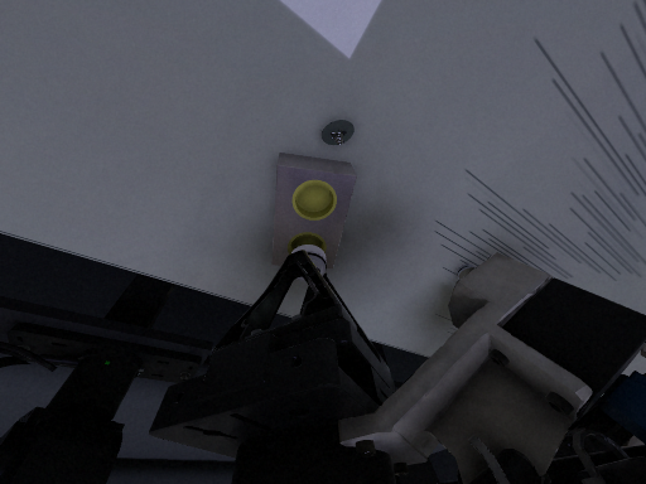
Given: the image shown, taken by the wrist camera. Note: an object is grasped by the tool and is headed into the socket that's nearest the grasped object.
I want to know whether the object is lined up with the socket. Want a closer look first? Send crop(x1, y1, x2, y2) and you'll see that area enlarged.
crop(240, 170, 370, 300)
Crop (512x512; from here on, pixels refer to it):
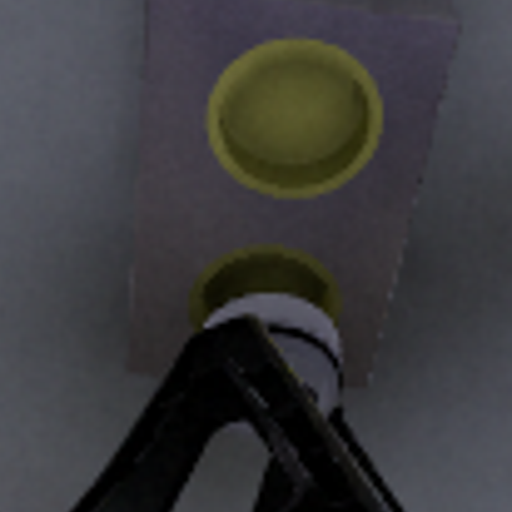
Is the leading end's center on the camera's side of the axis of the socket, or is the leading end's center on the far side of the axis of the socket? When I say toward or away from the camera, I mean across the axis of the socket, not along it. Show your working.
Leading end at (268, 346), socket at (265, 308)
Gap along the axis ≈ 20.1 mm
Pushed straight in, it lands at (265, 284)
Its miss has a component of 23.7 px towards the camera
Scale that way ≈ 3.75 px/mm
Offset = 23.7 / 3.75 = 6.3 mm
=> camera's side
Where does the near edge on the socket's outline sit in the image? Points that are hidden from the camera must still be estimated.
(262, 254)
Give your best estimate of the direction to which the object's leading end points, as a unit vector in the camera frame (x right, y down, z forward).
[-0.06, -0.61, 0.79]
